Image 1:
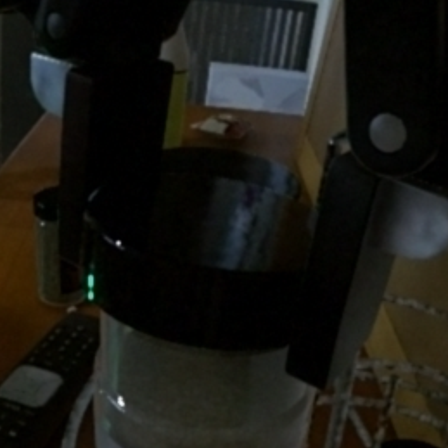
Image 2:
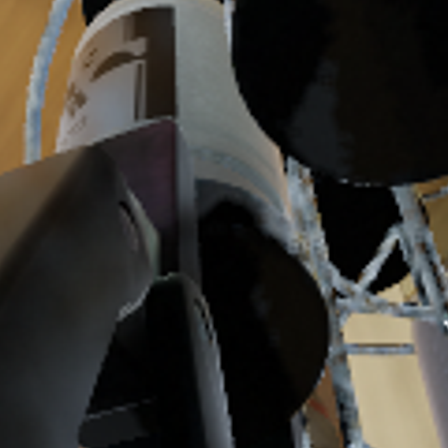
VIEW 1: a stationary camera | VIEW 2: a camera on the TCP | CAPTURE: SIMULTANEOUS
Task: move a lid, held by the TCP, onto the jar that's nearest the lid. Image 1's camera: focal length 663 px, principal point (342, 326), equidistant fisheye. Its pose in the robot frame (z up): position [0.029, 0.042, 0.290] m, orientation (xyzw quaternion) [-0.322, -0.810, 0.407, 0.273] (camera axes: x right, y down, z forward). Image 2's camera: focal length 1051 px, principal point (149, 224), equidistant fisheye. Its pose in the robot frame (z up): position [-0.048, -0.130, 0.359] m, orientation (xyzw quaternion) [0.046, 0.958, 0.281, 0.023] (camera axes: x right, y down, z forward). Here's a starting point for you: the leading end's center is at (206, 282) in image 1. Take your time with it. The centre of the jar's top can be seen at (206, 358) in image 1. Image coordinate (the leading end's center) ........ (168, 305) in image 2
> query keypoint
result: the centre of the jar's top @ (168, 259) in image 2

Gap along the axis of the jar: 15 mm
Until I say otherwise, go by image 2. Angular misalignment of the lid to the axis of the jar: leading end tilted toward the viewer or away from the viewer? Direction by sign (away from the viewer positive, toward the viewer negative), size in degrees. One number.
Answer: 0
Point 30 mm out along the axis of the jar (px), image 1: (220, 209)
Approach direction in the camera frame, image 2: [0.02, -0.54, 0.84]
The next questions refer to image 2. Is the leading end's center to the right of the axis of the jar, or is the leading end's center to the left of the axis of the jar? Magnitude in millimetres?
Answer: 0 mm
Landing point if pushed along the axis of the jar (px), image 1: (200, 352)
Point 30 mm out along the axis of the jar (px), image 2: (167, 380)
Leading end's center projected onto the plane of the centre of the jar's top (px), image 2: (169, 248)
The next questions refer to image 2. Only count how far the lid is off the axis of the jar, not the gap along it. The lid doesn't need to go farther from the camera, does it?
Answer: Yes, it does.
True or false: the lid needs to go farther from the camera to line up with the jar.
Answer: True
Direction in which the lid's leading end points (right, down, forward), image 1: [-0.24, 0.86, 0.45]
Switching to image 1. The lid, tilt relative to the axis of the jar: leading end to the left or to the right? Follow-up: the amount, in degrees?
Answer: Left, 4°
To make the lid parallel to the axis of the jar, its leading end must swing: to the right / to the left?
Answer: Right
